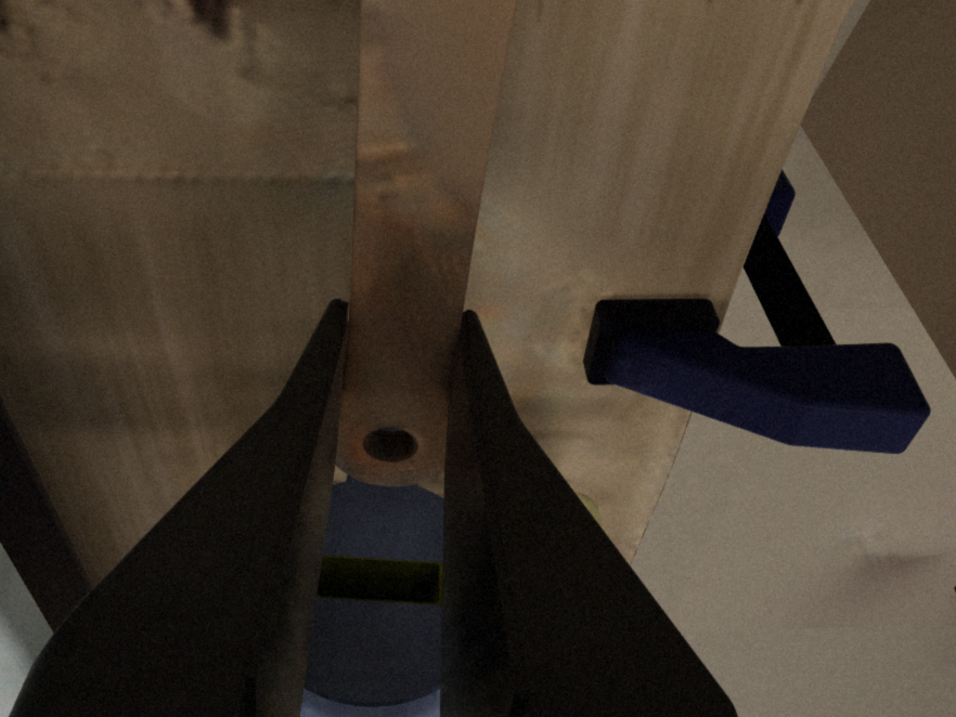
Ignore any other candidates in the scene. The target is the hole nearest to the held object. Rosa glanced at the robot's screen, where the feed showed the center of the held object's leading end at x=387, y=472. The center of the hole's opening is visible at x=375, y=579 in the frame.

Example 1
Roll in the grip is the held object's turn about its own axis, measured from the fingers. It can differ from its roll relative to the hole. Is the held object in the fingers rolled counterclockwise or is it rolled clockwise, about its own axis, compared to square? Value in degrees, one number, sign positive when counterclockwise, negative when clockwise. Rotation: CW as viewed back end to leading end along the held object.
0

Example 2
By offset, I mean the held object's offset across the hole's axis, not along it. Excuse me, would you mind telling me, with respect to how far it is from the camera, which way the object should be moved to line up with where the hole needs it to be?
Nearer the camera

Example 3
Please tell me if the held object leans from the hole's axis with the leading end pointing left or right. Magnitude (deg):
1° left

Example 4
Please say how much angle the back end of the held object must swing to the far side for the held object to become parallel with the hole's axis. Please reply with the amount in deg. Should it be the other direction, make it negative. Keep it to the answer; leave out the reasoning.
-1

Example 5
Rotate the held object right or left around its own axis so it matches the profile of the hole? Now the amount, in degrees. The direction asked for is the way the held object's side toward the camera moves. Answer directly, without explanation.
0°
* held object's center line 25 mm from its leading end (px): x=397, y=386
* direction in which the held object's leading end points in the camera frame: [-0.11, 0.72, 0.69]
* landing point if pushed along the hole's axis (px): x=380, y=554
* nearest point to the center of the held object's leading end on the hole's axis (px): x=381, y=498
